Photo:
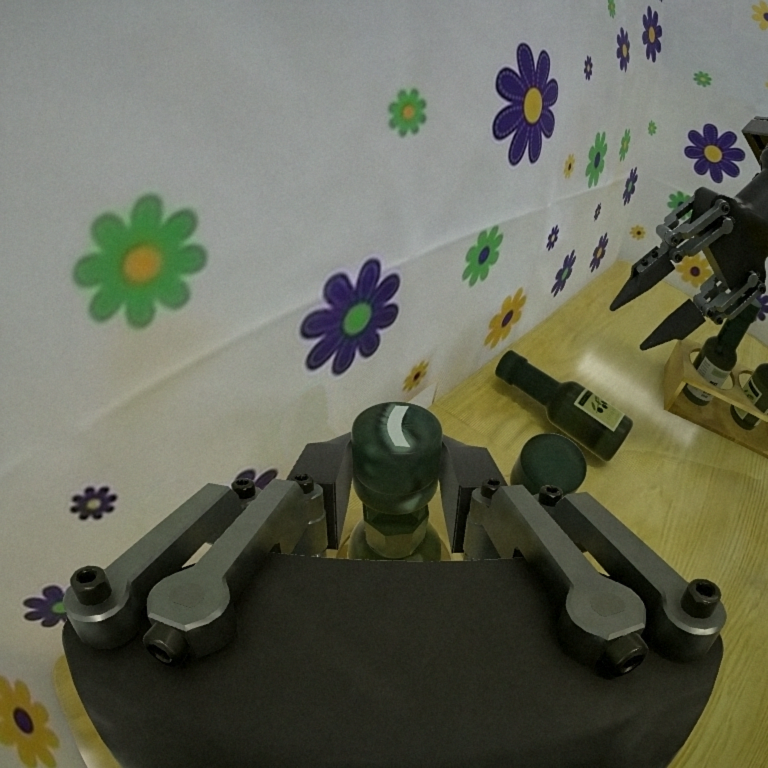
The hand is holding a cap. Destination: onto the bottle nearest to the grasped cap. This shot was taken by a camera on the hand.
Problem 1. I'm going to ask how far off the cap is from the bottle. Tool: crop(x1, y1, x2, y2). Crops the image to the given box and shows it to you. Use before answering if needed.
crop(330, 400, 530, 600)
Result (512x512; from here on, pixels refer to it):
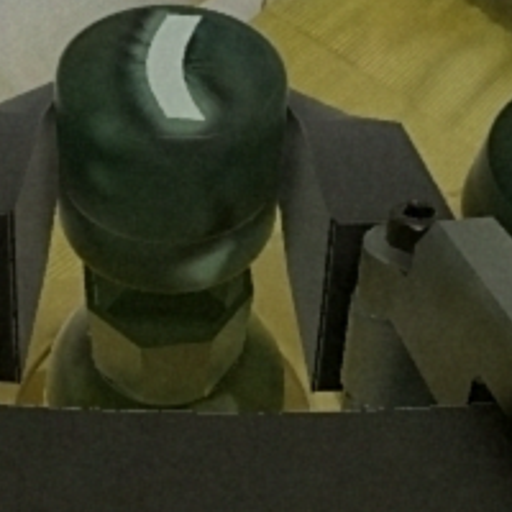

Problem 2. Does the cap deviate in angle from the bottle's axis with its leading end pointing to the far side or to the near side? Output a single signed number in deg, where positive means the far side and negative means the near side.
-15

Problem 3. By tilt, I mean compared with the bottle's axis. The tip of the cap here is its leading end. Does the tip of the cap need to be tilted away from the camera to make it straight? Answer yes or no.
yes

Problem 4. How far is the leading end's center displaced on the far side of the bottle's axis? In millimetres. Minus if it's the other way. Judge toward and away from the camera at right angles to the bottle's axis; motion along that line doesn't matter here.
6.3

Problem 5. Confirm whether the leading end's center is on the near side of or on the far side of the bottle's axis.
Far side
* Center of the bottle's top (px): (166, 269)
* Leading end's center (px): (166, 217)
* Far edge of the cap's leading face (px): (167, 147)
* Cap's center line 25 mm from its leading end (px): (171, 85)
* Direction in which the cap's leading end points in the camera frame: [-0.01, 0.86, 0.51]
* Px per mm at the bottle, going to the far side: 6.0
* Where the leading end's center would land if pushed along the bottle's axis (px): (166, 232)
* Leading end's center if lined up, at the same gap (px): (166, 255)
